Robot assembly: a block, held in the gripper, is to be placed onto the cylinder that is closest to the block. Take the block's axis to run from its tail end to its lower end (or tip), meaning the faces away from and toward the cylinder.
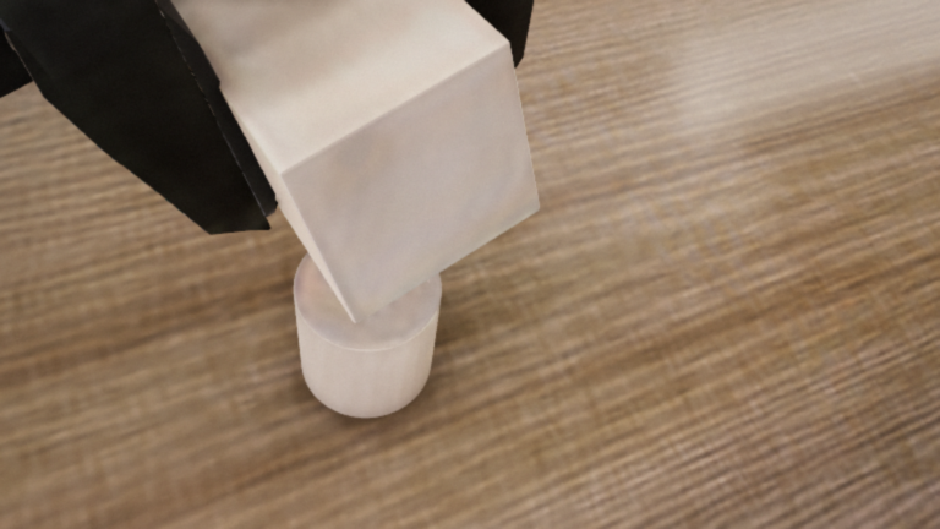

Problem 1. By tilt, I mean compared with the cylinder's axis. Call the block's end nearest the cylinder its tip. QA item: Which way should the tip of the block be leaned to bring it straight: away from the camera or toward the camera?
The tip should be leaned 3.6° away from the camera.
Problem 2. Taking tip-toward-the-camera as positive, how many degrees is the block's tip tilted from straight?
3.6 degrees
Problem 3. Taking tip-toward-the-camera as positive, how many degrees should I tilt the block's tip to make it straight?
-3.6 degrees
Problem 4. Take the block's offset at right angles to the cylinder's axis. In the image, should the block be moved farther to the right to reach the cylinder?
Yes
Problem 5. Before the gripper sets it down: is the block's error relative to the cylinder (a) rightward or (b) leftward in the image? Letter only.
b
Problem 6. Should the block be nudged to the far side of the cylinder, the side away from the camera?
Yes
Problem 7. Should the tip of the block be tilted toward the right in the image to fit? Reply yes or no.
no
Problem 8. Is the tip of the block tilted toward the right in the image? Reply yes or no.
yes
